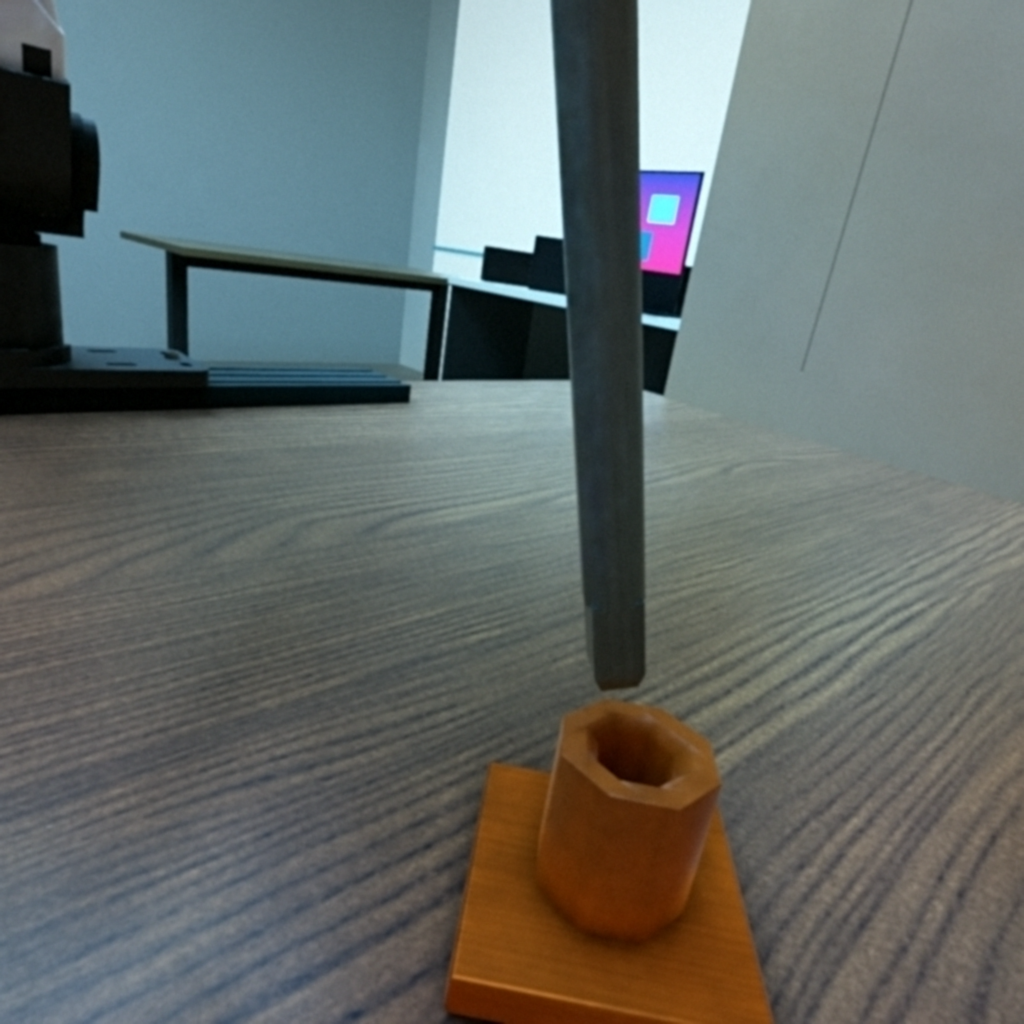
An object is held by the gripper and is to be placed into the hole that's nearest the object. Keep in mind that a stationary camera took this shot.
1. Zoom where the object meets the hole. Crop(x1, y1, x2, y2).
crop(480, 530, 790, 840)
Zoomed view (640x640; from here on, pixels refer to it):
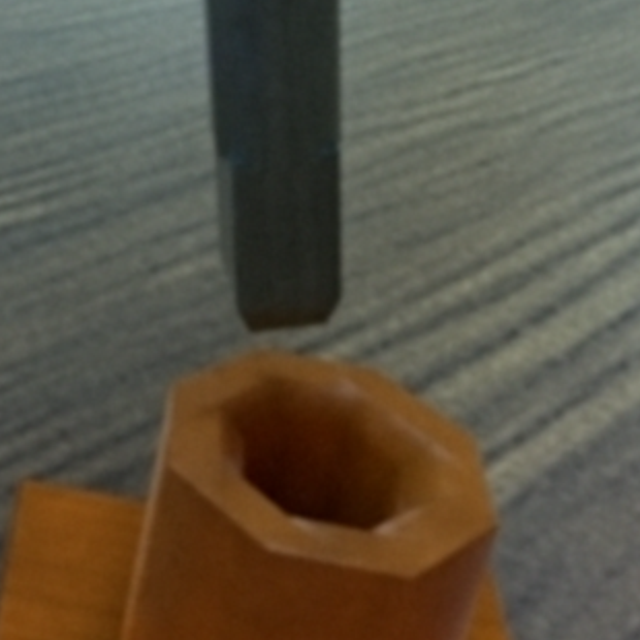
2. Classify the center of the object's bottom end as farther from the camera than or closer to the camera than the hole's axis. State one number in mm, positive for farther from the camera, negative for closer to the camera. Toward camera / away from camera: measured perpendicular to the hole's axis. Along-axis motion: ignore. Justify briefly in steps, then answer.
Lower end at x=280, y=306, hole at x=328, y=449
Gap along the axis ≈ 13.1 mm
Pushed straight in, it lands at x=249, y=445
Its miss has a component of 18.8 px closer to the camera
Scale that way ≈ 7.52 px/mm
Offset = 18.8 / 7.52 = 2.5 mm
=> -2.5
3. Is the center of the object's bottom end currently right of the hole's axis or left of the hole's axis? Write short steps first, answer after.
Lower end at x=280, y=306, hole at x=328, y=449
Gap along the axis ≈ 13.1 mm
Pushed straight in, it lands at x=249, y=445
Its miss has a component of 77.8 px left
Scale that way ≈ 12.68 px/mm
Offset = 77.8 / 12.68 = 6.1 mm
=> Left
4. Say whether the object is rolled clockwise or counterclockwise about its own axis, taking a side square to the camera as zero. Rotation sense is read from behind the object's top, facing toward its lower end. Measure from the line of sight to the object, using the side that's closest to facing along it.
Counterclockwise
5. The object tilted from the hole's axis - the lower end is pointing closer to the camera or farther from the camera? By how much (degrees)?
8° farther
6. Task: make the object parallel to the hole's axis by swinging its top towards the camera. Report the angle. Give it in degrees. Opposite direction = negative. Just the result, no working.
-8
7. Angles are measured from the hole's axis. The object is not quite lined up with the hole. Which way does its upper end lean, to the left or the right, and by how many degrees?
To the left, 11°
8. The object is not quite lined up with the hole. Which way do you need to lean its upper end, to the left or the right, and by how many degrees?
To the right, 11°
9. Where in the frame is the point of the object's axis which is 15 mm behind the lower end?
x=275, y=139
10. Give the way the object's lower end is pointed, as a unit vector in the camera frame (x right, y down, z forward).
[0.09, 0.91, 0.40]
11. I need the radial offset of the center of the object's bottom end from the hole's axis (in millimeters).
6.6
